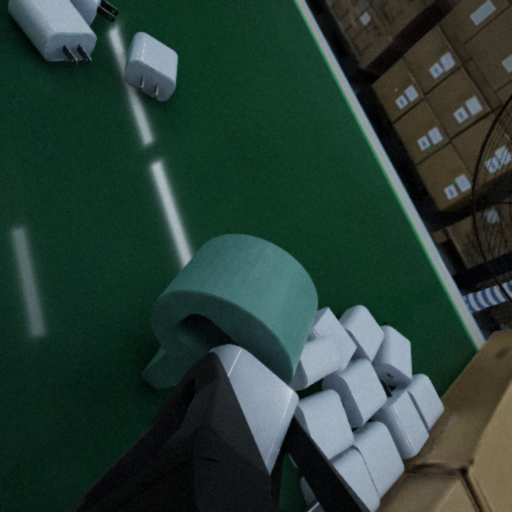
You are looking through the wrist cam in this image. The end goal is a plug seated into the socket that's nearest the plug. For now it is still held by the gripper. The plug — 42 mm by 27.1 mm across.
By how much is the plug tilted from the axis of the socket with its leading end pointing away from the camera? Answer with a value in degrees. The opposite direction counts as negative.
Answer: -8

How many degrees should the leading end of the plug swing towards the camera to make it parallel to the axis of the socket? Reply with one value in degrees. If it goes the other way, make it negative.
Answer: -8

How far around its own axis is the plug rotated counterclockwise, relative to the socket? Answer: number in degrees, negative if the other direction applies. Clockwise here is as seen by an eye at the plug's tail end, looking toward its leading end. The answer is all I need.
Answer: -3

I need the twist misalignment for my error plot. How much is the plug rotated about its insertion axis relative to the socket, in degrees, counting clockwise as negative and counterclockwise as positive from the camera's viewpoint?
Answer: -3°

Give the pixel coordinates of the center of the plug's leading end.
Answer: (254,373)

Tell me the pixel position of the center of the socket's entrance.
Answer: (217,350)

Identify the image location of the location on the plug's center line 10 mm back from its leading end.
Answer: (244,394)

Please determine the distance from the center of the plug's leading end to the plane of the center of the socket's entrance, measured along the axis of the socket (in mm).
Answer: 4.0

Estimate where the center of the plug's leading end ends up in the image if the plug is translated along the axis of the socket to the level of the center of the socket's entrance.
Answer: (257,366)

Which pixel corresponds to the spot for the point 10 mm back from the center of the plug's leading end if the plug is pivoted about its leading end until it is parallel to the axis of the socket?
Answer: (245,393)

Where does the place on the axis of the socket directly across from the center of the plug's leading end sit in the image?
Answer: (213,357)
